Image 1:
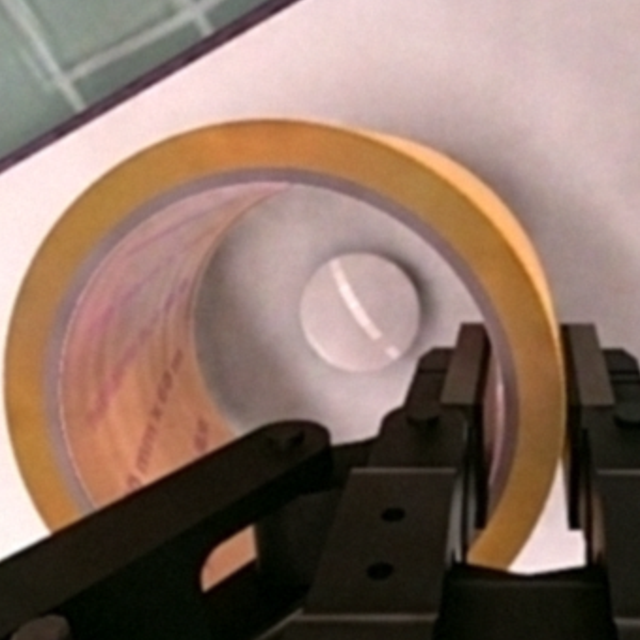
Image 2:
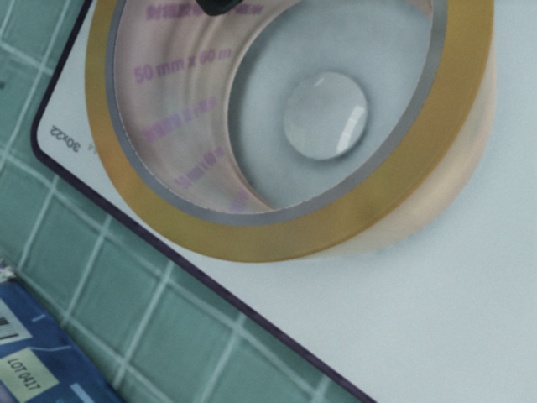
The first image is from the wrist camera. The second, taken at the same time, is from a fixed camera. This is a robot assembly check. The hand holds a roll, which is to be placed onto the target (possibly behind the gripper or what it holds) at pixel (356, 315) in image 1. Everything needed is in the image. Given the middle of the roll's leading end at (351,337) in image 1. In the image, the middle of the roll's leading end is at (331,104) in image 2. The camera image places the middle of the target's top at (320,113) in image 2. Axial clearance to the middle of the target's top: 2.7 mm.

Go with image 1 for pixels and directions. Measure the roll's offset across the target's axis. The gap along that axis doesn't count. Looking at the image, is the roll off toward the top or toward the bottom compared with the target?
It's off toward the bottom of the image.
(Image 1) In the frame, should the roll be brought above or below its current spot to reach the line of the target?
Above
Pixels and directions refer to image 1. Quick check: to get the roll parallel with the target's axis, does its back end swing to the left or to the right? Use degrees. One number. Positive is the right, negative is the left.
0
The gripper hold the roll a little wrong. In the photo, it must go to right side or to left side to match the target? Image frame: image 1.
Right side
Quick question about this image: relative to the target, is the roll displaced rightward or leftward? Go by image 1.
It's displaced leftward.
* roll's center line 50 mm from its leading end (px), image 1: (290,398)
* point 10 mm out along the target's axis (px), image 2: (309,106)
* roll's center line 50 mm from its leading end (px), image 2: (261,48)
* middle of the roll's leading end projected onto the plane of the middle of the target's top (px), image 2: (333,106)
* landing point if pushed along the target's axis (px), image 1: (353,335)
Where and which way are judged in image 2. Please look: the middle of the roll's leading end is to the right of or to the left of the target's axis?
right
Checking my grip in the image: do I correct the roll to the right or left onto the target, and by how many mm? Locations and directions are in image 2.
Left, 4.5 mm
